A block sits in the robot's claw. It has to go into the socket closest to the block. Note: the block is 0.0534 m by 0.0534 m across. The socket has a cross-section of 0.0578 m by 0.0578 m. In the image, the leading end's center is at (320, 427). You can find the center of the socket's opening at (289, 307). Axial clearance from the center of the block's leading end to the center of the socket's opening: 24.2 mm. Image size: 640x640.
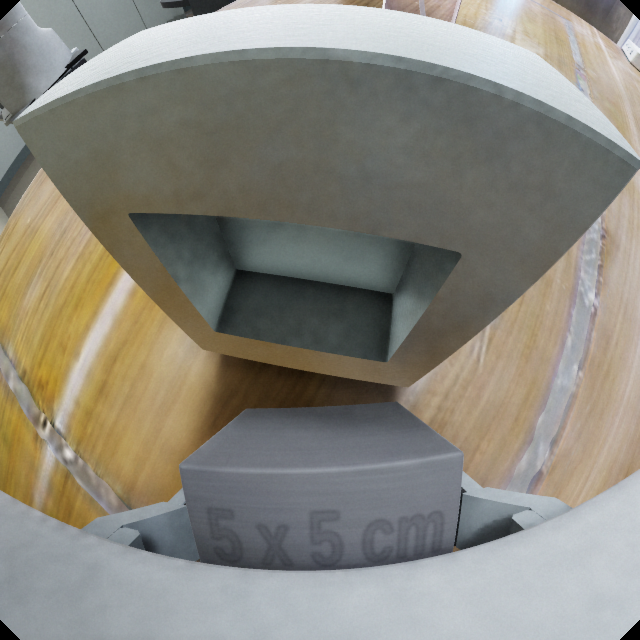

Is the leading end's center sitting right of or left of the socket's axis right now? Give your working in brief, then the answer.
Leading end at (320, 427), socket at (289, 307)
Gap along the axis ≈ 24.2 mm
Pushed straight in, it lands at (336, 340)
Its miss has a component of 52.5 px right
Scale that way ≈ 3.95 px/mm
Offset = 52.5 / 3.95 = 13.3 mm
Final answer: right

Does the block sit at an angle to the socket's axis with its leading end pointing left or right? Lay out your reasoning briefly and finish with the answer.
Leading end at (320, 427)
30 mm back along its center line: (326, 523)
If it were straight, that would be at (299, 537)
The difference has a component of 28.0 px right
At about 3.73 px/mm, that's 28.0 / 3.73 = 7.5 mm
Its tail end leans asin(7.5 / 30) = 14° that way, so its leading end points left
Final answer: left

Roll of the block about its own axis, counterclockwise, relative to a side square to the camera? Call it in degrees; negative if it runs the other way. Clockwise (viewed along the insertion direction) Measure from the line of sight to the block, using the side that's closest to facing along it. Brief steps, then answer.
Across its leading end, its midline runs from (220, 427) to (421, 418)
Square to the camera, that would run from (220, 428) to (421, 418)
So it's rolled about 1° counterclockwise
Final answer: 1

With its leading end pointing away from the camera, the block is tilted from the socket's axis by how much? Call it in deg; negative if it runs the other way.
-19

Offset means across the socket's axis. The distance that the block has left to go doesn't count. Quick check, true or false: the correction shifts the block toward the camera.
True

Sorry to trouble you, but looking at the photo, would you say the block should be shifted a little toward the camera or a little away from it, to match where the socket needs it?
toward

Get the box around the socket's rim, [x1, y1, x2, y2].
[126, 212, 463, 362]

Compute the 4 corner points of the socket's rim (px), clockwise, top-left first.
(126, 212), (463, 253), (387, 362), (214, 331)

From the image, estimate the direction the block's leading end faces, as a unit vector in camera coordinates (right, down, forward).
[-0.05, -1.00, 0.08]

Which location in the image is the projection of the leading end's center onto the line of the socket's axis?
(264, 410)
